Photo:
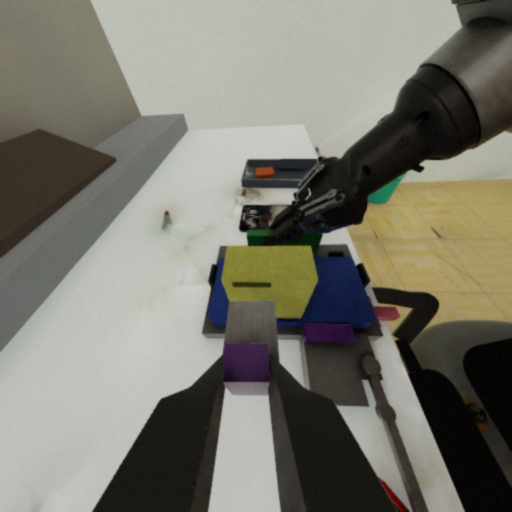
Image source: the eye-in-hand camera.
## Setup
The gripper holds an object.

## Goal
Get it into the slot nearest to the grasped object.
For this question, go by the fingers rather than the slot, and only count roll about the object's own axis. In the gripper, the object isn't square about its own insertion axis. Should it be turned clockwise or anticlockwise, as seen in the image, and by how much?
clockwise, 6°

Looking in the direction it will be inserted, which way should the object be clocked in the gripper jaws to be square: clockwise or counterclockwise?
Clockwise

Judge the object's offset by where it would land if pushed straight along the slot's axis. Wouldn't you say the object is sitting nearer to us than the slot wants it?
Yes

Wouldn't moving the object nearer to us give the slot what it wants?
No

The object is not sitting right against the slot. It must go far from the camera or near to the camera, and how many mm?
Far from the camera, by 13.8 mm.

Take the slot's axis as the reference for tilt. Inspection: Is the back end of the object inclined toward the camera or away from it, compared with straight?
The back end is inclined 6° toward the camera.

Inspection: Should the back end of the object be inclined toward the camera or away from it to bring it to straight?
The back end should be inclined 6° away from the camera.
